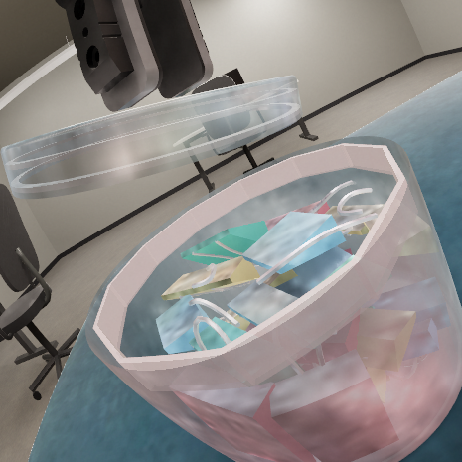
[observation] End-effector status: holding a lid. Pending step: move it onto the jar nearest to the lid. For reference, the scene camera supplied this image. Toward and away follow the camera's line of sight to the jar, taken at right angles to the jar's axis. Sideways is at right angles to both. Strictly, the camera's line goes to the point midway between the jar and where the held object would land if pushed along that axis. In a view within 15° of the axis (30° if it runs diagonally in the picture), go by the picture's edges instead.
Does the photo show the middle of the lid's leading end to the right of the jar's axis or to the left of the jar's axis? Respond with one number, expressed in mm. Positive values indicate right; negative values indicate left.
-7.9
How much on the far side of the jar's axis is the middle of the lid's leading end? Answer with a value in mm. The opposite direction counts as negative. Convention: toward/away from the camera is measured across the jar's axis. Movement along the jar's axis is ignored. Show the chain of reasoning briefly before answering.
Lower end at (154, 142), jar at (233, 226)
Gap along the axis ≈ 29.4 mm
Pushed straight on, it lands at (197, 217)
Its miss has a component of 26.0 px to the far side
Scale that way ≈ 0.9 px/mm
Offset = 26.0 / 0.9 = 28.9 mm
Answer: 28.9
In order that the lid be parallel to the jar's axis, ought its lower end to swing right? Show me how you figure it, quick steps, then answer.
Lower end at (154, 142)
10 mm back along its center line: (148, 113)
If it were straight, that would be at (141, 116)
The difference has a component of 7.1 px right
At about 2.92 px/mm, that's 7.1 / 2.92 = 2.4 mm
Its tail end leans asin(2.4 / 10) = 14° that way, so its lower end points left
Answer: Yes
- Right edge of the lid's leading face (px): (287, 109)
